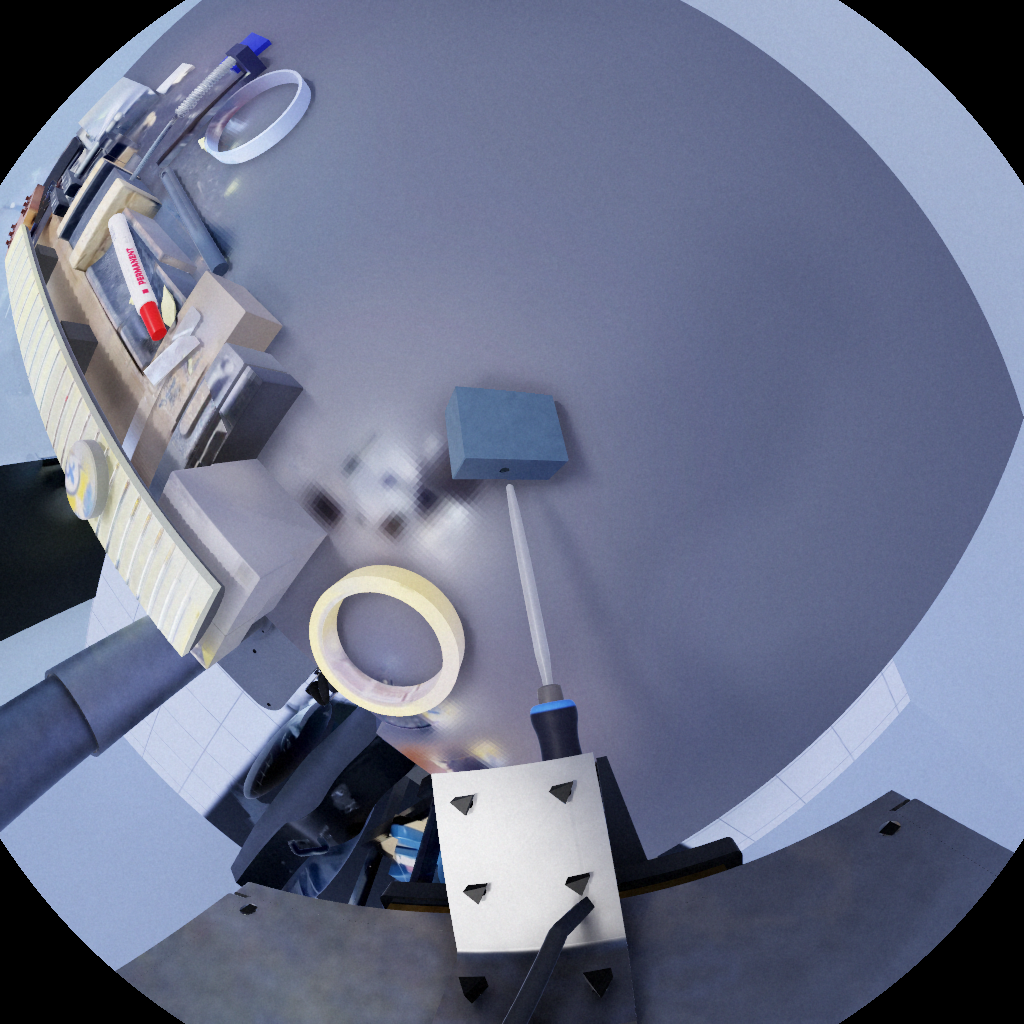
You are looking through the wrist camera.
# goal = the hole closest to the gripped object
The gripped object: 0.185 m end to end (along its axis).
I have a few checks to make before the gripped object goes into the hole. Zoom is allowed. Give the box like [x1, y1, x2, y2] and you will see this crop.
[450, 450, 550, 550]
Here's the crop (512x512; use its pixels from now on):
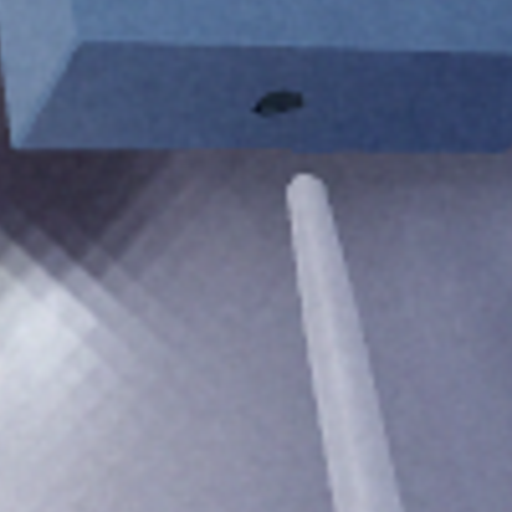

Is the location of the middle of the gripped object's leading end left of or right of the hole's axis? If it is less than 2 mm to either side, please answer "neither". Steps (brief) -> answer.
Leading end at (302, 184), hole at (283, 103)
Gap along the axis ≈ 8.8 mm
Pushed straight in, it lands at (287, 99)
Its miss has a component of 5.1 px right
Scale that way ≈ 10.6 px/mm
Offset = 5.1 / 10.6 = 0.5 mm
So: neither

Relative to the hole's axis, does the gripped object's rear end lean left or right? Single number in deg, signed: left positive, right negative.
-1

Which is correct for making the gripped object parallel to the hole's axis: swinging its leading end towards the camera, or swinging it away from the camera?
Towards
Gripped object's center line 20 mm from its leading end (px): (339, 372)
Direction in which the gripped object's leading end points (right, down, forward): [-0.17, -0.86, 0.48]
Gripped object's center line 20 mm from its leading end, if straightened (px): (339, 388)
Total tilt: 10°
